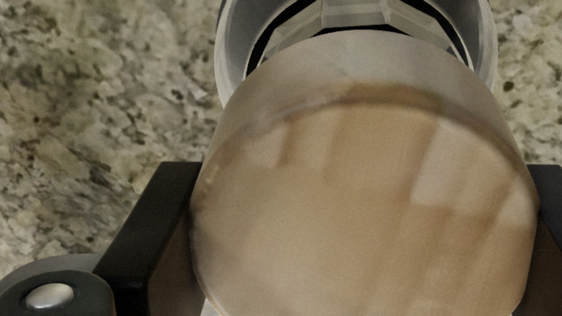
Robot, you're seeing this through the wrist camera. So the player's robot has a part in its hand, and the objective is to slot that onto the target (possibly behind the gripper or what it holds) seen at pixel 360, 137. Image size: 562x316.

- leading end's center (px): [359, 170]
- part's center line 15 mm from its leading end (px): [360, 222]
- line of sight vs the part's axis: 31 deg
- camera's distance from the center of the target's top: 11.8 cm
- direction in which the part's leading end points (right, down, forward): [0.07, -0.51, 0.86]
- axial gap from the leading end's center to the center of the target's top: 5.7 mm
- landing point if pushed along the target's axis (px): [358, 158]
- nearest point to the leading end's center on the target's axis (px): [361, 148]
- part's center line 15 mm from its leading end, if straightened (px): [362, 210]
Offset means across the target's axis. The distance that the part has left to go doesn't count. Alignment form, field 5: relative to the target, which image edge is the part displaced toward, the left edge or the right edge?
Left edge
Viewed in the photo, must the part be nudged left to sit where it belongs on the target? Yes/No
No
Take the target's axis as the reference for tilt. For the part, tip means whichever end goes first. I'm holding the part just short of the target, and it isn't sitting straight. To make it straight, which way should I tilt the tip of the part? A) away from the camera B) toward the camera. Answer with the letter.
A
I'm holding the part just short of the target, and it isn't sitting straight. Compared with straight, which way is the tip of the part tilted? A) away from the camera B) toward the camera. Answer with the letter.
B
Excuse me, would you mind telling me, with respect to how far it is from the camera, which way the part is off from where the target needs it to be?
Too far from the camera
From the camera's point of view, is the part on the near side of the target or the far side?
The far side.
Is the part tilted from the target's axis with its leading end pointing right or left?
right
